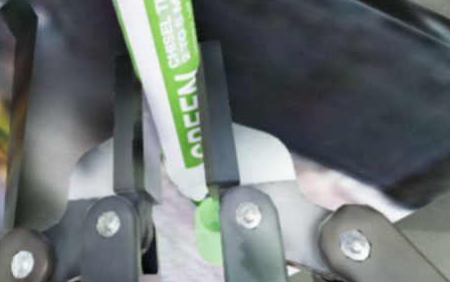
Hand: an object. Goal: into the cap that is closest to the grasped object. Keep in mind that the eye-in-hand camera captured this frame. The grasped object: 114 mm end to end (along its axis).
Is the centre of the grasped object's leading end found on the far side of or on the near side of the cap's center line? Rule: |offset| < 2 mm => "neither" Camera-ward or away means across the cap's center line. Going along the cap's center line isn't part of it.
neither

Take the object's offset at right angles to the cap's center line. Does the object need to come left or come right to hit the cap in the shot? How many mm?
Right, 7 mm

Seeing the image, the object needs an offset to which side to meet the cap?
The right

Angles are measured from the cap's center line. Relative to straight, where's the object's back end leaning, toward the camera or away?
It's leaning toward the camera.

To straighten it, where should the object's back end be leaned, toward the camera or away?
It should be leaned away from the camera.
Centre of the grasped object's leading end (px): (198, 201)
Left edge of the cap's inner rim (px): (199, 215)
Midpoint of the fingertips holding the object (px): (172, 65)
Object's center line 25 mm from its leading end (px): (188, 162)
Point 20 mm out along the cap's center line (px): (215, 186)
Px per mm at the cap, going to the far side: 2.4
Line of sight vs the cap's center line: 30 degrees

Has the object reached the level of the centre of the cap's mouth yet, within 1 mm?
No
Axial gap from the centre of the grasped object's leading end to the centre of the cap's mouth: 10 mm
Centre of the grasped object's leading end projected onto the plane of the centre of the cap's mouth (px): (199, 215)
